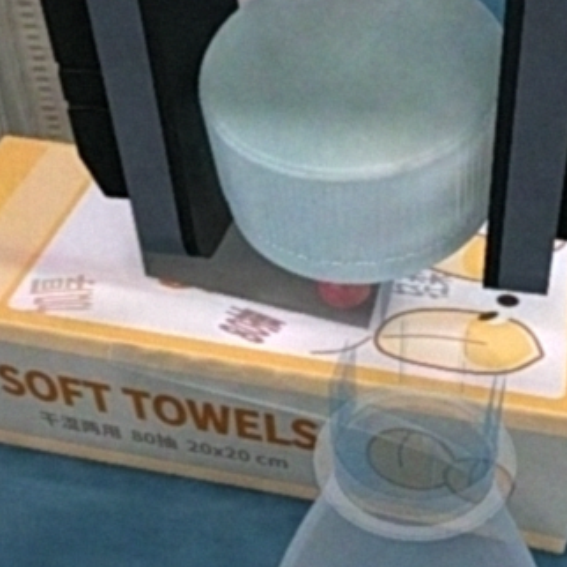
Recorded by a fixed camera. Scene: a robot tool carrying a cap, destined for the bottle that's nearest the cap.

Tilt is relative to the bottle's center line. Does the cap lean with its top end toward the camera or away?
toward

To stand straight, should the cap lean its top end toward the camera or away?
away

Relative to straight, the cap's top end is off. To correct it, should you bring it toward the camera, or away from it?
away

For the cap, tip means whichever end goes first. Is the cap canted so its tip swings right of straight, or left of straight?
Right

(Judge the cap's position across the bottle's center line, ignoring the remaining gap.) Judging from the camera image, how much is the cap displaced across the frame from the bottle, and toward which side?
7.5 mm toward the left

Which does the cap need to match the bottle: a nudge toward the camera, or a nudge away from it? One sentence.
It needs a nudge away from the camera.

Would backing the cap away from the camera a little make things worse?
No

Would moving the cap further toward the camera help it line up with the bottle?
No
